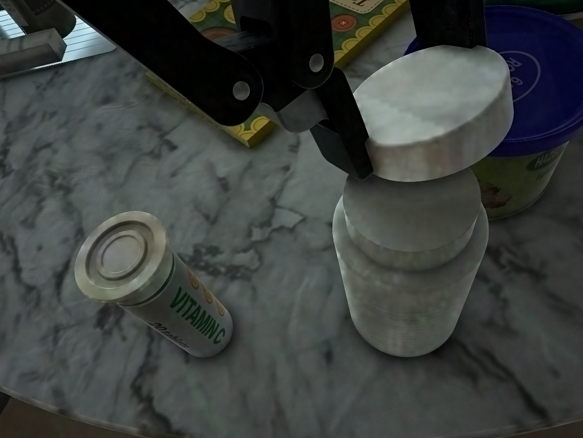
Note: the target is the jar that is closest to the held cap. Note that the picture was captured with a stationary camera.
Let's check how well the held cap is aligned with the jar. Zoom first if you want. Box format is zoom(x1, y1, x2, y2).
zoom(220, 0, 570, 350)
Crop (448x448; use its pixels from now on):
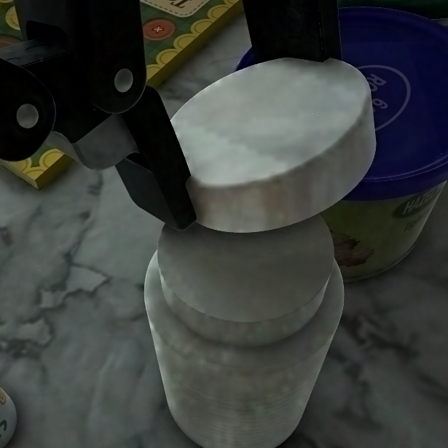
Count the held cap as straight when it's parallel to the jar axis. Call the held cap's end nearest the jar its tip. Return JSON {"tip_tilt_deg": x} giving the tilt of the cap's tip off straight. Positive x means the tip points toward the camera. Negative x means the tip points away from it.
{"tip_tilt_deg": 8}
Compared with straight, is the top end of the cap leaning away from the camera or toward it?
Away
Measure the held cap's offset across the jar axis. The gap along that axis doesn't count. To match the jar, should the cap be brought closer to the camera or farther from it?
Closer
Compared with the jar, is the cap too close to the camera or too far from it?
Too far
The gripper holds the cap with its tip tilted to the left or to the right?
The tip is tilted to the right.
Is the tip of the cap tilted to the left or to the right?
The tip is tilted to the right.
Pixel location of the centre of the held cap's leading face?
[268, 162]
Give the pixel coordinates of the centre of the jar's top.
[242, 246]
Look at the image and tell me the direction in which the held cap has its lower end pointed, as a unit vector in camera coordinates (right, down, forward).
[0.42, 0.64, 0.65]
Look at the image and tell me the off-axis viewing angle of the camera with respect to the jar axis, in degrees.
35°
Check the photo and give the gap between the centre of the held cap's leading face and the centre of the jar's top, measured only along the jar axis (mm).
7.5 mm
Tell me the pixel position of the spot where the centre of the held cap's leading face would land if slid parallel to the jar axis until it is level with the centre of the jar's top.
[265, 183]
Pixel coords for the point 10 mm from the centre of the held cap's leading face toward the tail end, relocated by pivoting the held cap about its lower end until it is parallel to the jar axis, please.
[271, 131]
